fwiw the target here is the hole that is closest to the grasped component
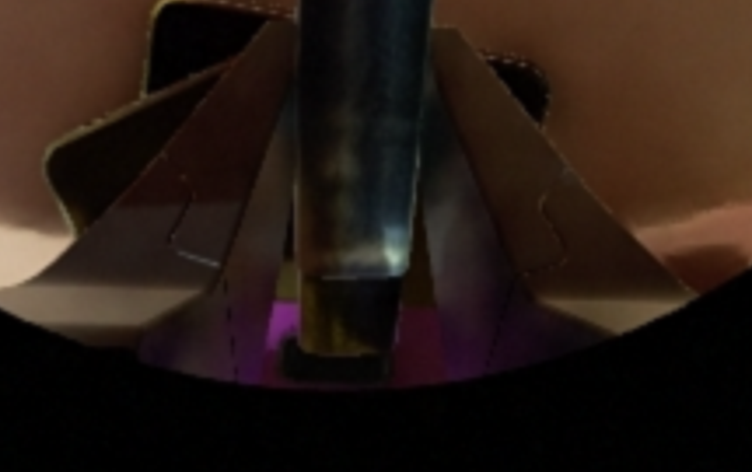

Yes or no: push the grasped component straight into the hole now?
No. Roll the grasped component 5° clockwise, as seen from its rear end. Move the grasped component 1.9 mm left and 2.2 mm away from the camera. Then push it straight in.

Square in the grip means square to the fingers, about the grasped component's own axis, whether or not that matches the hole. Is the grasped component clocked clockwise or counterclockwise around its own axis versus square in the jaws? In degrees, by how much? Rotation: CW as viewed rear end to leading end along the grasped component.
counterclockwise, 3°

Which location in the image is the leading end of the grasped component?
[347, 339]

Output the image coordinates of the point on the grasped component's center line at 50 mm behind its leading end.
[361, 52]

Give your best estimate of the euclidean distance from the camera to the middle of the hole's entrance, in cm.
15.4 cm

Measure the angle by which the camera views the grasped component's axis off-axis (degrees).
50°

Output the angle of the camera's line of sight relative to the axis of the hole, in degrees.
47°

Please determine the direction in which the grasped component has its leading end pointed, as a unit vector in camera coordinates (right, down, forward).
[-0.05, 0.78, 0.62]

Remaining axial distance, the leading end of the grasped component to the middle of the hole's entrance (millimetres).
6.4 mm

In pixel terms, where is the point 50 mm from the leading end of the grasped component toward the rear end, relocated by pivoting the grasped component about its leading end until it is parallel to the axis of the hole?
[358, 56]

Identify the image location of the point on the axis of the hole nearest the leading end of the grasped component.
[336, 331]

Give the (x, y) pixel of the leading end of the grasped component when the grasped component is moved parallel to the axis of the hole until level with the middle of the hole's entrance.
[345, 367]
